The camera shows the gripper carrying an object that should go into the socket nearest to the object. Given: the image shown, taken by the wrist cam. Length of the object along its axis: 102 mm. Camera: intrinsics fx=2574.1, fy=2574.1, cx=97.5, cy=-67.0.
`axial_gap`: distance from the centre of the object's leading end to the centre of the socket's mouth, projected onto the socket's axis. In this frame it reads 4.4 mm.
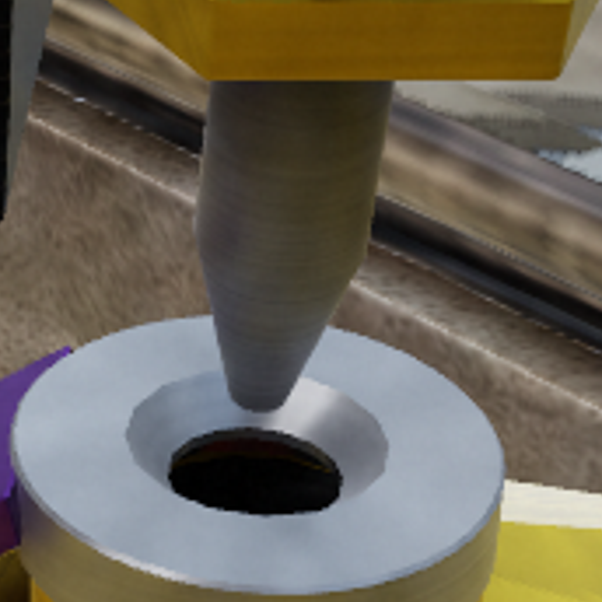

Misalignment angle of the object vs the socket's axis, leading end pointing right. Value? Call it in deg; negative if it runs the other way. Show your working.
Leading end at (257, 391)
20 mm back along its center line: (296, 119)
If it were straight, that would be at (278, 87)
The difference has a component of 19.8 px right
At about 17.91 px/mm, that's 19.8 / 17.91 = 1.1 mm
Its upper end leans asin(1.1 / 20) = 3° that way, so its leading end points left
Answer: -3
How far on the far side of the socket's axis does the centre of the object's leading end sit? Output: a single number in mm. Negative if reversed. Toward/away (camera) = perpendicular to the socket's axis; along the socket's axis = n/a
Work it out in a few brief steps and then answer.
Leading end at (257, 391), socket at (257, 439)
Gap along the axis ≈ 4.4 mm
Pushed straight in, it lands at (253, 454)
Its miss has a component of 15.1 px towards the camera
Scale that way ≈ 9.17 px/mm
Offset = 15.1 / 9.17 = 1.6 mm
Answer: -1.6
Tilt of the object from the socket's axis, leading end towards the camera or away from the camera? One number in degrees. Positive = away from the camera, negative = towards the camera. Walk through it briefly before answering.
If it were straight, the object would be seen about 58° from end-on
It's seen about 49° from end-on
Its upper end leans 58 - 49 = 9° towards the camera, so its leading end points away from the camera
Answer: 9
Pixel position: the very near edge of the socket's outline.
(252, 509)
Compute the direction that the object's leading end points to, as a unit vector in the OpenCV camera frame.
[-0.07, 0.85, 0.52]
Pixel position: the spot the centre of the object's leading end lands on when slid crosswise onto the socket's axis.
(261, 377)
